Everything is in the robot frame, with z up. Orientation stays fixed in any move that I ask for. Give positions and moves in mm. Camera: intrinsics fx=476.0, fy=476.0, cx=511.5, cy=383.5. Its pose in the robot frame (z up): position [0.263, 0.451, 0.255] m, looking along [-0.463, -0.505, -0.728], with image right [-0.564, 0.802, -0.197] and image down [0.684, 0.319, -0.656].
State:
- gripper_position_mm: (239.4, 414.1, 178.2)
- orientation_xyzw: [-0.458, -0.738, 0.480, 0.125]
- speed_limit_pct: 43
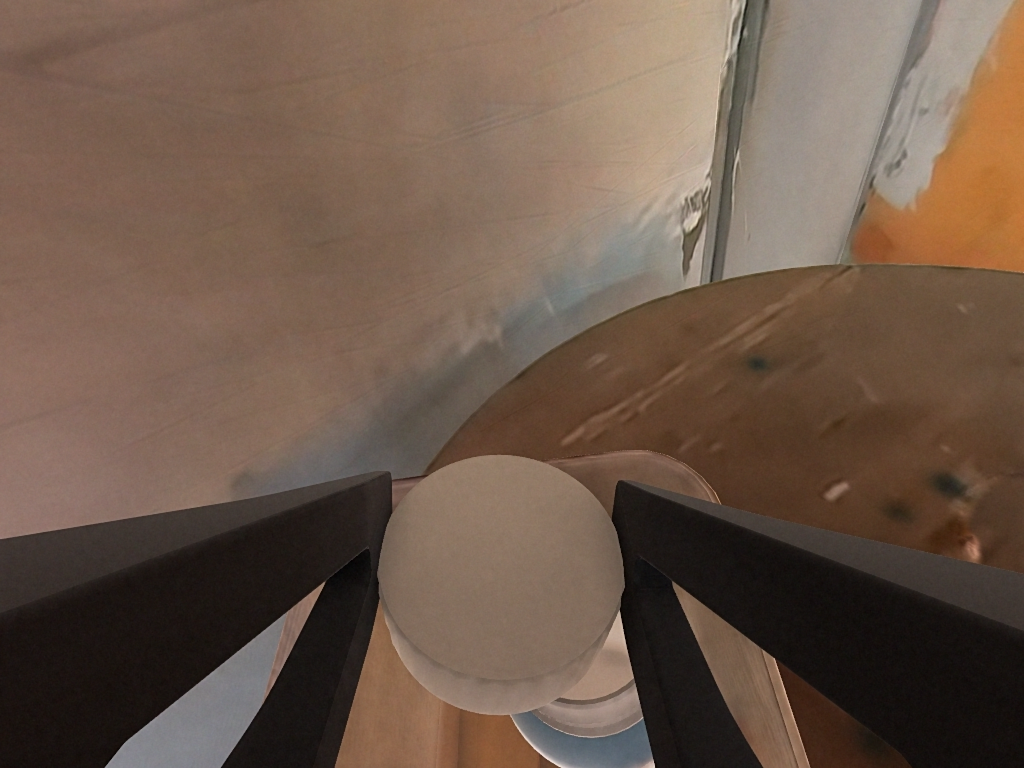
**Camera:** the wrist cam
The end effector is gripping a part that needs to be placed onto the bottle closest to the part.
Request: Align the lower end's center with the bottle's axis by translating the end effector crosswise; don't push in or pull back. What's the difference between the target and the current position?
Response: (-6.8, 10.8, 0.0)
